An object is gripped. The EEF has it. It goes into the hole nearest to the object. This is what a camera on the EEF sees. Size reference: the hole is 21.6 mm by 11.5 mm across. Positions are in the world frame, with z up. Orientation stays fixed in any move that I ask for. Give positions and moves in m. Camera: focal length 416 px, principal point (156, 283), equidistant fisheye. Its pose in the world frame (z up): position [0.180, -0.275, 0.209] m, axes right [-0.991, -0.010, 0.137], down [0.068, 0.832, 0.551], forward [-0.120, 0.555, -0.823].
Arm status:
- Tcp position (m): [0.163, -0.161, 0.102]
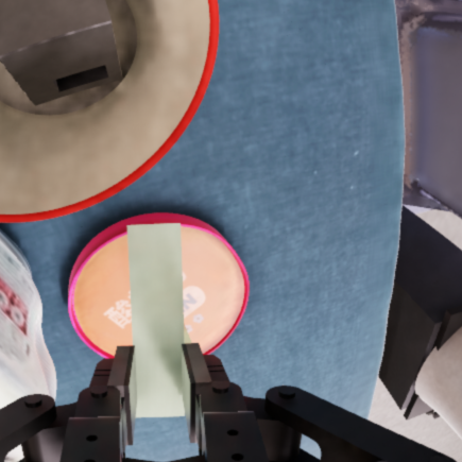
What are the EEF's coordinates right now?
[0.163, -0.161, 0.102]
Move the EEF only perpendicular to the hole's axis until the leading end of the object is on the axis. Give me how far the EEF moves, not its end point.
[0.012, 0.003, 0.000]
